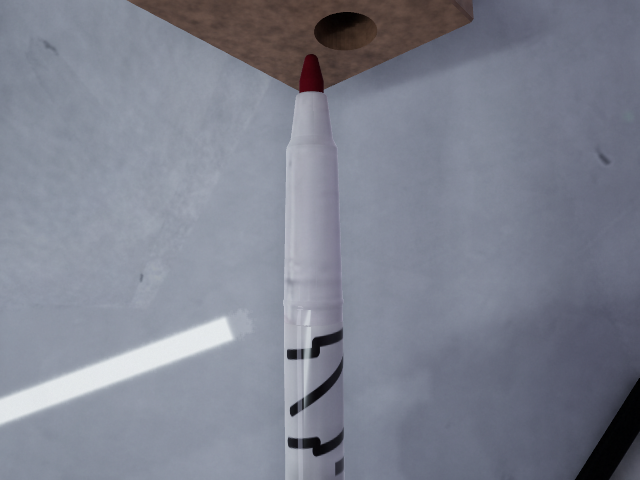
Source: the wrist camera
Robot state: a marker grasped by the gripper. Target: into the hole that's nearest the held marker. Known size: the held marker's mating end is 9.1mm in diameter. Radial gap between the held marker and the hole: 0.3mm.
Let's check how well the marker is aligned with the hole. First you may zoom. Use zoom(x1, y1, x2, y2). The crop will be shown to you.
zoom(180, 0, 470, 290)
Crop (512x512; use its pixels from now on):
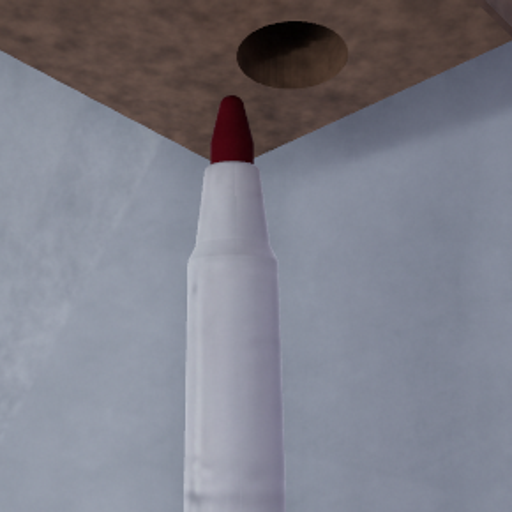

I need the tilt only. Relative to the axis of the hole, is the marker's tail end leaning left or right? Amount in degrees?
0 degrees

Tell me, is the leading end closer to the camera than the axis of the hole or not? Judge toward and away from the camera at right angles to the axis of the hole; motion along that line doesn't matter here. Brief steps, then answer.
Leading end at (231, 96), hole at (292, 57)
Gap along the axis ≈ 2.8 mm
Pushed straight in, it lands at (231, 68)
Its miss has a component of 11.2 px farther from the camera
Scale that way ≈ 6.84 px/mm
Offset = 11.2 / 6.84 = 1.6 mm
Answer: No

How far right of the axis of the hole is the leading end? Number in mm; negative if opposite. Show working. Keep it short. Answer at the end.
Leading end at (231, 96), hole at (292, 57)
Gap along the axis ≈ 2.8 mm
Pushed straight in, it lands at (231, 68)
Its miss has a component of 60.5 px left
Scale that way ≈ 11.36 px/mm
Offset = 60.5 / 11.36 = 5.3 mm
Answer: -5.3

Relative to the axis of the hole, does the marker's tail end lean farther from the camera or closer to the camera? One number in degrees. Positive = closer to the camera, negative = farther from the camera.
-14
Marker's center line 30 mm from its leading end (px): (234, 436)
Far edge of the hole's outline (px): (290, 89)
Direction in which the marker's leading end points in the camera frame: [-0.01, -1.00, -0.01]
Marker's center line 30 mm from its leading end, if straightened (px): (229, 428)
